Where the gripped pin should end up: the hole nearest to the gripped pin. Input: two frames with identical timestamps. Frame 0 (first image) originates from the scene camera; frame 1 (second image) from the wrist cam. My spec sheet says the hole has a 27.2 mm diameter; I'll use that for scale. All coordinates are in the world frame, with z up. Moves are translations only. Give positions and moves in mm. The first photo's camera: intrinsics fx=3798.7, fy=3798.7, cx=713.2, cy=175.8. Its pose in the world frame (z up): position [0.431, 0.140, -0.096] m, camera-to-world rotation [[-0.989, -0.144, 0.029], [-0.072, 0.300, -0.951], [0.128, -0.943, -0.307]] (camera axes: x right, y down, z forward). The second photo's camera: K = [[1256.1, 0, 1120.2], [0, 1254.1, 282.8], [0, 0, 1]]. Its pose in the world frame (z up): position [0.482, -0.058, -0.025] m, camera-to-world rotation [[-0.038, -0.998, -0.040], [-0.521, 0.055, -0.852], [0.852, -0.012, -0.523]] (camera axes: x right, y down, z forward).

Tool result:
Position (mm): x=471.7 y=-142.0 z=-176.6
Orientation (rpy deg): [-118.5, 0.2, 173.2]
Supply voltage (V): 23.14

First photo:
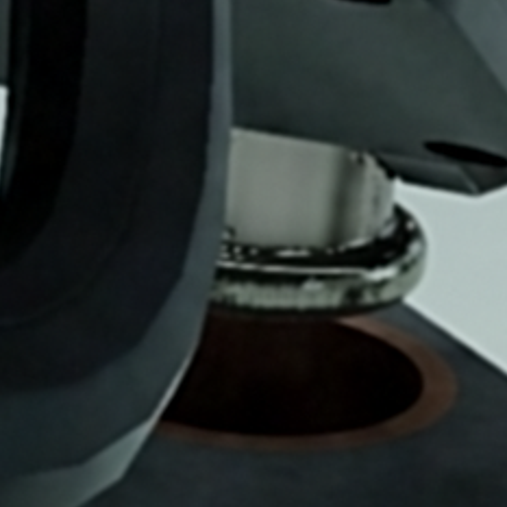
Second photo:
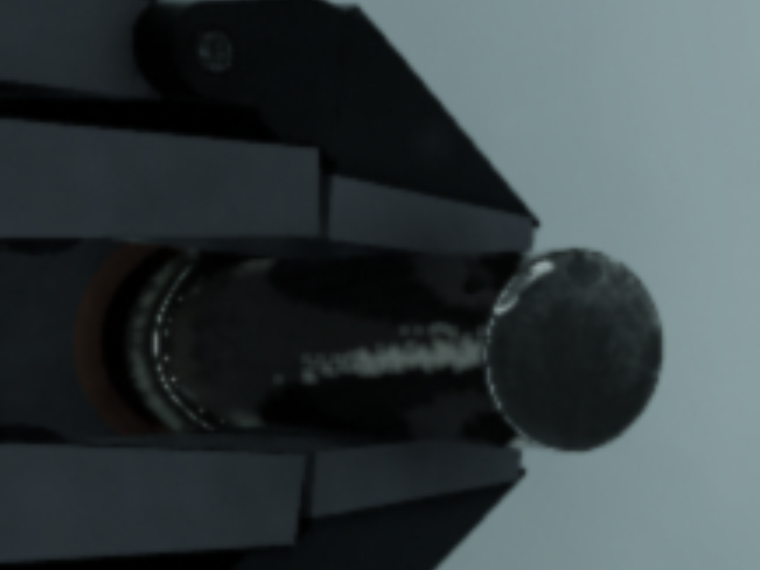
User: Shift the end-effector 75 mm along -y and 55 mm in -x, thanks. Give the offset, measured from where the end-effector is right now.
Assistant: x=-55.0 y=-75.0 z=0.0
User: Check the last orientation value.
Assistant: [-118.5, 0.2, 173.2]
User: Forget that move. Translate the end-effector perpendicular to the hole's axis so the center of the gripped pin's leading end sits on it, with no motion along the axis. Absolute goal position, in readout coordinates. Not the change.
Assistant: x=471.8 y=-144.2 z=-176.6
